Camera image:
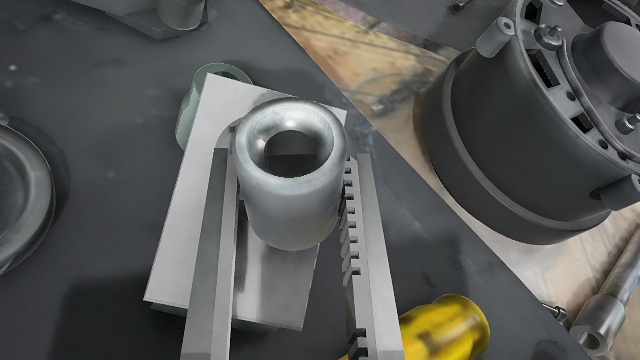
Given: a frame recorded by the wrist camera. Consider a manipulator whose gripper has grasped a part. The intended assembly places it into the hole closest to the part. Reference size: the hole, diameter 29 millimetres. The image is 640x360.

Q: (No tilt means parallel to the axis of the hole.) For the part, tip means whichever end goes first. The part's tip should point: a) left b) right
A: a
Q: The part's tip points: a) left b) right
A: b
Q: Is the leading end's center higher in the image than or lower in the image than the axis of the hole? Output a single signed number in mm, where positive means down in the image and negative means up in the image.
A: +17
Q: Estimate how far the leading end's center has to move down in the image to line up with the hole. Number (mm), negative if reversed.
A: -17
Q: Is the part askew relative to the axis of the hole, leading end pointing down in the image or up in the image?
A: Down
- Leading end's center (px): (293, 207)
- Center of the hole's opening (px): (260, 158)
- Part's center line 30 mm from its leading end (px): (290, 150)
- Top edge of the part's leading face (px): (294, 168)
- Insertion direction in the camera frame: [-0.20, 0.18, 0.96]
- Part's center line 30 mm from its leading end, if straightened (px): (312, 191)
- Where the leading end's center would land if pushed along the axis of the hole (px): (288, 211)
